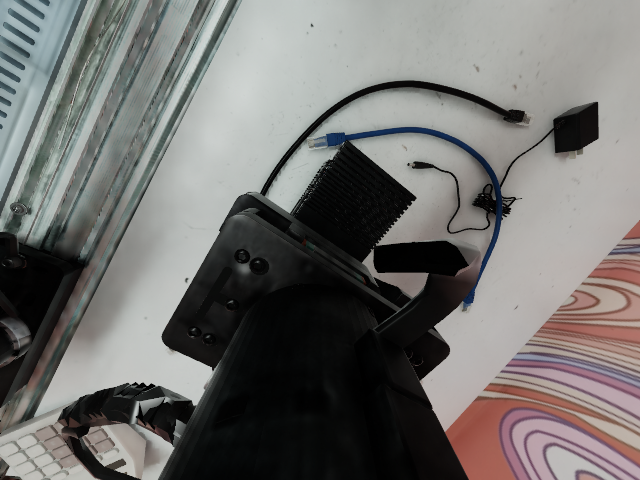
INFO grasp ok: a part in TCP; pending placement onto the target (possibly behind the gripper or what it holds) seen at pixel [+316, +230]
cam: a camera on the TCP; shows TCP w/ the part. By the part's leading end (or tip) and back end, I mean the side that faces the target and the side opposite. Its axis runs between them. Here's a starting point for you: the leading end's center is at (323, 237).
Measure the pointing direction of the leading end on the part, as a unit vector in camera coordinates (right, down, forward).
[-0.02, -0.31, 0.95]
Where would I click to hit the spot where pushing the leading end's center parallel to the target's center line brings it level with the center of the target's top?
(315, 227)
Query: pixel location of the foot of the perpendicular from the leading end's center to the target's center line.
(324, 241)
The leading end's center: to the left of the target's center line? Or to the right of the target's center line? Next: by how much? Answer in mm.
1.1 mm left
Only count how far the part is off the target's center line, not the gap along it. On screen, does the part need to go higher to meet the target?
No
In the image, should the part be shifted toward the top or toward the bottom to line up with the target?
Toward the bottom
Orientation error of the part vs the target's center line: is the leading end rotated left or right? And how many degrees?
10° right
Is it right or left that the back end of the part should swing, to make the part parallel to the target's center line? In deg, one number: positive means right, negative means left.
10
